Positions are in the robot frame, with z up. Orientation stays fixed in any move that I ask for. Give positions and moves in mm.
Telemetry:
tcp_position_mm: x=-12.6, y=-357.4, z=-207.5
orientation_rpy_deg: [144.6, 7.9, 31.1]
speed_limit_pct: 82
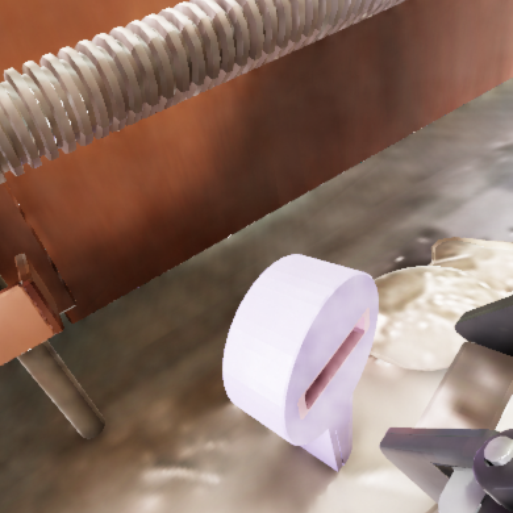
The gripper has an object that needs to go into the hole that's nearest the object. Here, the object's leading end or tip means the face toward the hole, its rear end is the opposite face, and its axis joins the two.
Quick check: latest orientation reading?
[144.6, 7.9, 31.1]
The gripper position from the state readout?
x=-12.6, y=-357.4, z=-207.5
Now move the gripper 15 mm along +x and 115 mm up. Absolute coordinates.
x=2.4, y=-357.4, z=-92.5
